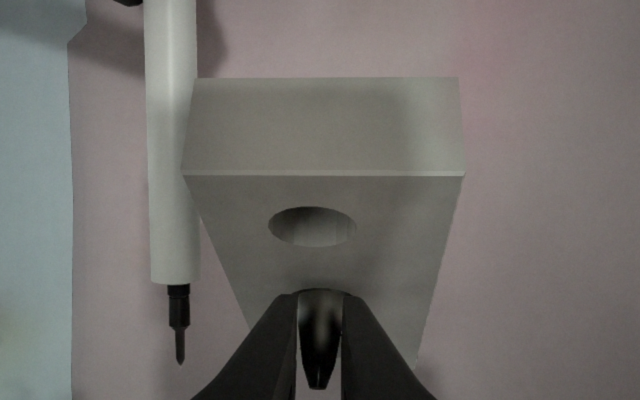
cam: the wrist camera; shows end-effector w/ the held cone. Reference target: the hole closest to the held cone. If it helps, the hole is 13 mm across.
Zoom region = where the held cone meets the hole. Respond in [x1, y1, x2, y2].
[230, 200, 430, 400]
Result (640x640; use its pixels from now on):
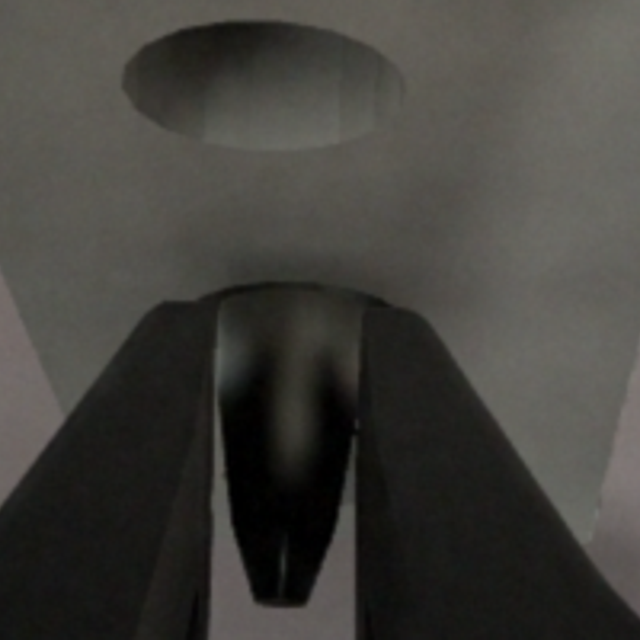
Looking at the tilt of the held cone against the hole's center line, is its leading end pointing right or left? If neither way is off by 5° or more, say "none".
none
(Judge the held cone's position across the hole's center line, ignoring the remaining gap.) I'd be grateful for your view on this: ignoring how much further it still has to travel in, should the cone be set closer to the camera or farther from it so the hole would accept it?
farther
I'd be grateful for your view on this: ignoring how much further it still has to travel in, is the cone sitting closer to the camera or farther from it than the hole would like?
closer
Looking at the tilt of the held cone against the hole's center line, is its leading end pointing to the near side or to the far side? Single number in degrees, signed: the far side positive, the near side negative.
-5
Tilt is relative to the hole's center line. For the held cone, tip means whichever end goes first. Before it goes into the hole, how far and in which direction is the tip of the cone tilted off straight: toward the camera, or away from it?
5° toward the camera
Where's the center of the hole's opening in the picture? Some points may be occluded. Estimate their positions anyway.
(295, 324)
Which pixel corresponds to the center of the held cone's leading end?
(292, 305)
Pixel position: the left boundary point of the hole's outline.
(181, 320)
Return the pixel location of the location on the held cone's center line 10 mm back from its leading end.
(285, 487)
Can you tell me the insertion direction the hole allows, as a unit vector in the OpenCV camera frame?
[0.03, -0.87, 0.49]
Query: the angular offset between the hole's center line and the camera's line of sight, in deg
69
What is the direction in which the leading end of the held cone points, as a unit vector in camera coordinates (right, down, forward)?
[0.04, -0.91, 0.41]
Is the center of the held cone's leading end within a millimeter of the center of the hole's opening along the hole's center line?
yes
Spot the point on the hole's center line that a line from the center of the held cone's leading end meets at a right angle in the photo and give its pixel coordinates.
(294, 338)
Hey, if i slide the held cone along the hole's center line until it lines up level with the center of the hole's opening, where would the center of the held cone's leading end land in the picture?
(292, 290)
